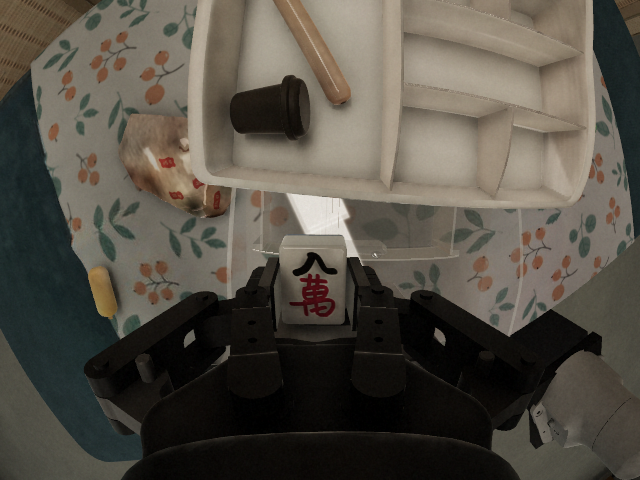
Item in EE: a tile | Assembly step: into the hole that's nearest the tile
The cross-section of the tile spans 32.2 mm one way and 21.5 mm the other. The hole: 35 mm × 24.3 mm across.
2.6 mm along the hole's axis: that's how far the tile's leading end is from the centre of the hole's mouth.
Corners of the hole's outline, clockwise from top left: (303, 307), (361, 307), (368, 325), (302, 325)
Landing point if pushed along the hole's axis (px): (313, 319)
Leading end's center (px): (314, 315)

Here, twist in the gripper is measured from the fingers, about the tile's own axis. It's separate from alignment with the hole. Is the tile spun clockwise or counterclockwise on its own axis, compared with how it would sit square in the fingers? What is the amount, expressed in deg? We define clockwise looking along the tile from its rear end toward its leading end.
Clockwise, 2°
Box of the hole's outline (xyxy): [302, 307, 368, 325]

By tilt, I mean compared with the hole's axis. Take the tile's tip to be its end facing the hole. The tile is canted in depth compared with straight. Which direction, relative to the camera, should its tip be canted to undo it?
Toward the camera
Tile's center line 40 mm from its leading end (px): (313, 245)
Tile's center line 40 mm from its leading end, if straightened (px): (315, 243)

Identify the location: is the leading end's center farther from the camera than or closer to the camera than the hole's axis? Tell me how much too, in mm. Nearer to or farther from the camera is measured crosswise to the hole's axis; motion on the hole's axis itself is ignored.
Closer, 5.4 mm

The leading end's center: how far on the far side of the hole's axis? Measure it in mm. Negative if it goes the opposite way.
-5.4
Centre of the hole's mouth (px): (334, 316)
